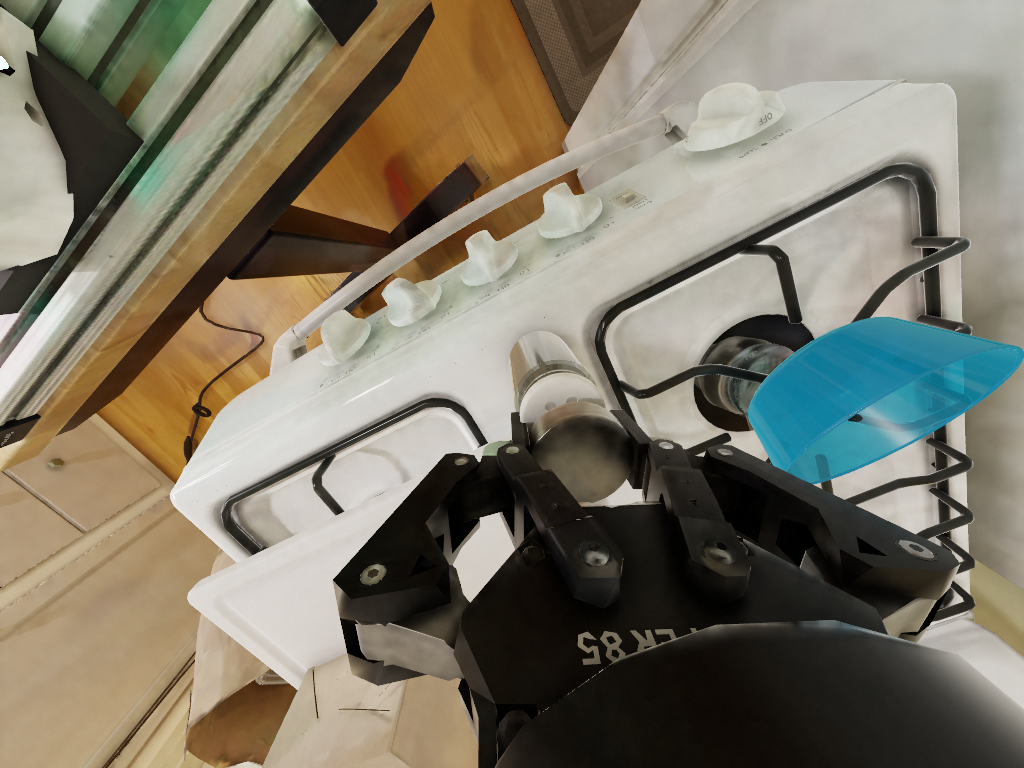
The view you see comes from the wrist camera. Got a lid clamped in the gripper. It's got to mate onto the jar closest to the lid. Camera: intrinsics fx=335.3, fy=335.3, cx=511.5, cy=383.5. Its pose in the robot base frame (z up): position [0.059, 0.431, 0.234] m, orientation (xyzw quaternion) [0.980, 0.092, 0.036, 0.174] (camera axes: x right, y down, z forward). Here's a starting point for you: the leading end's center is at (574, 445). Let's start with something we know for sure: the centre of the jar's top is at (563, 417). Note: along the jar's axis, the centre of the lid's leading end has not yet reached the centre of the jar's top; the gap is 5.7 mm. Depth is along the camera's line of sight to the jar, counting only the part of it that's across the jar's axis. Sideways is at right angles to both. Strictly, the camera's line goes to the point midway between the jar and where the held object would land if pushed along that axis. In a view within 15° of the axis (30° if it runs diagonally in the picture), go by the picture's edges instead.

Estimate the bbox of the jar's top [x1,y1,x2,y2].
[520, 376, 606, 454]
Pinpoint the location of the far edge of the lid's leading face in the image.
(589, 482)
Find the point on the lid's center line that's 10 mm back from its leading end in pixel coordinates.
(579, 457)
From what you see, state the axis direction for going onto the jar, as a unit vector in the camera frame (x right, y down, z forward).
[-0.04, -0.35, 0.94]
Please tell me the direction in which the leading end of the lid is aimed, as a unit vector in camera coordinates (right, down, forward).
[-0.05, -0.35, 0.94]
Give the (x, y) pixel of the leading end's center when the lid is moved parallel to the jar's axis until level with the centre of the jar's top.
(572, 439)
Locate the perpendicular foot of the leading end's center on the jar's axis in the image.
(566, 423)
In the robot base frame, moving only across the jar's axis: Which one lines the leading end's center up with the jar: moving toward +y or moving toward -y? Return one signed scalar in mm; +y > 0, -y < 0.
10.0
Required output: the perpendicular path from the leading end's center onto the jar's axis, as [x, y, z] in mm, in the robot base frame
[-6.5, 10.0, 0.0]
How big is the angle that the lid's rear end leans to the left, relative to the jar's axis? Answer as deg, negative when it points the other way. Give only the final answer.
0
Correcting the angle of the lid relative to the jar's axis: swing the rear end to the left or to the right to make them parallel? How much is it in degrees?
0 deg
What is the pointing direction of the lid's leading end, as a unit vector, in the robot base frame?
[-0.01, 0.00, -1.00]
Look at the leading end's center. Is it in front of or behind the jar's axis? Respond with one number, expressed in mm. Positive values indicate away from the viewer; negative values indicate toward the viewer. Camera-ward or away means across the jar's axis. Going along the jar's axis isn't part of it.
12.0
